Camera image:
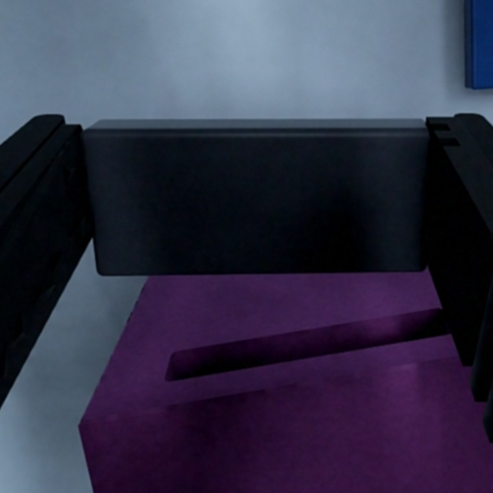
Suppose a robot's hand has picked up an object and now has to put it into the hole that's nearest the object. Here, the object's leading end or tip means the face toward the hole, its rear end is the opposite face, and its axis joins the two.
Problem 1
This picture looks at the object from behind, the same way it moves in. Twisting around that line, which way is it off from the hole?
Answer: Clockwise.
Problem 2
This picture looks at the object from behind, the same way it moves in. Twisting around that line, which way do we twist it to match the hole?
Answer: Counterclockwise.
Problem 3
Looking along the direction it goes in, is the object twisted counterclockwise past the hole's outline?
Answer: No.
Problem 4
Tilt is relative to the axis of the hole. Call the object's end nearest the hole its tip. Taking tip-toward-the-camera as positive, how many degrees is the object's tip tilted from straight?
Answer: -6 degrees
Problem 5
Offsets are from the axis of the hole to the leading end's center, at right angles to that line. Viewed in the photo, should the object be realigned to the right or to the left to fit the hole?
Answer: Right
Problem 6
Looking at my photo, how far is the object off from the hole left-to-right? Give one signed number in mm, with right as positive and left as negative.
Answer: -5.3 mm
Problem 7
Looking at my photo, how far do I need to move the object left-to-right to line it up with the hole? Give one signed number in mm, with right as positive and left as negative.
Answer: +5.3 mm
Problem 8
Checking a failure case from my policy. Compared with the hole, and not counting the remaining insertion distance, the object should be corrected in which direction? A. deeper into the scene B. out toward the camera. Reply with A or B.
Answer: A
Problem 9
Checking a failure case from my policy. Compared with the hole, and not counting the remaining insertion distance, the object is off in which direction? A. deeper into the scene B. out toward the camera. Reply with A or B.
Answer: B
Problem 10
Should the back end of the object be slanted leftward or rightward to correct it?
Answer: It should be slanted leftward.
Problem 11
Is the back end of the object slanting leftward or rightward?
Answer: It slants rightward.
